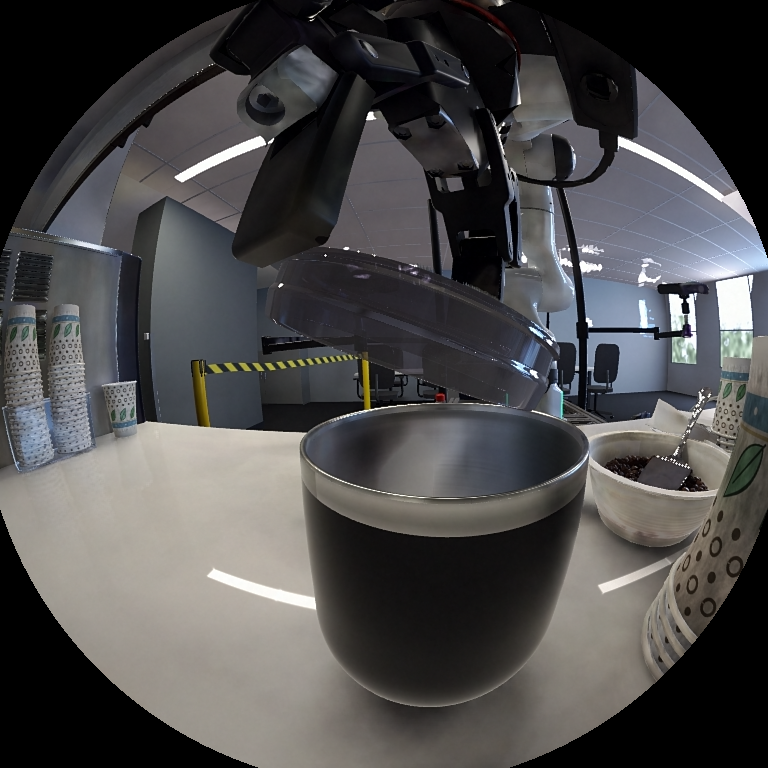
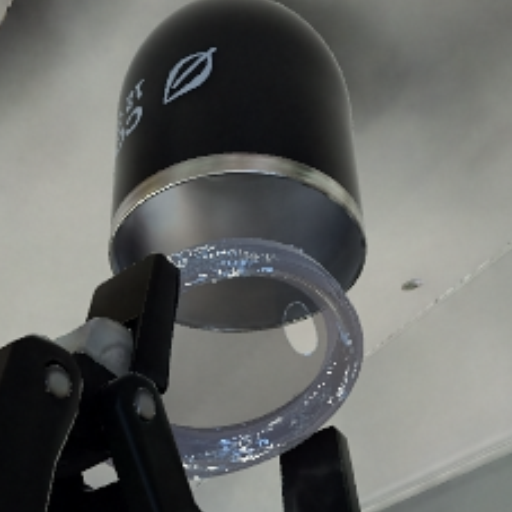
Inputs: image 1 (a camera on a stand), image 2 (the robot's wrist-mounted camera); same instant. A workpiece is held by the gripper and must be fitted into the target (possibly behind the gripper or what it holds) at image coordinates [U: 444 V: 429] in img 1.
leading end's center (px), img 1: (400, 357)
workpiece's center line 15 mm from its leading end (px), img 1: (419, 304)
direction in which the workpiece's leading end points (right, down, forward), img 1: [-0.33, 0.93, 0.19]
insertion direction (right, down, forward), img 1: [0.04, 0.99, 0.11]
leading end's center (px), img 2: (225, 342)
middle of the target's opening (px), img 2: (238, 265)
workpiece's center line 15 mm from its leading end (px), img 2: (236, 377)
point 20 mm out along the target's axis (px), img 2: (239, 320)
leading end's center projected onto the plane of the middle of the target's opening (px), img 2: (225, 286)
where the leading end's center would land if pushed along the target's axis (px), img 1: (403, 431)
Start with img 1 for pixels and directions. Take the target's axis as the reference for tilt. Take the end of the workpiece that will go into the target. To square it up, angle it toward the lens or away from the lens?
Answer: Toward the lens
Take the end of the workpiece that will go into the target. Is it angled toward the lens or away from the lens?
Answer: Away from the lens
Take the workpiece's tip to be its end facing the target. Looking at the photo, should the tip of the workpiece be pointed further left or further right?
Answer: It should be pointed further right.
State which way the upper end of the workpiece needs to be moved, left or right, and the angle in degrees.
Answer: Left, 22 degrees
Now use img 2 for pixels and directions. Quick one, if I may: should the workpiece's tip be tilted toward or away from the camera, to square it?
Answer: Toward
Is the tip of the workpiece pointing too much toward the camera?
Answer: No
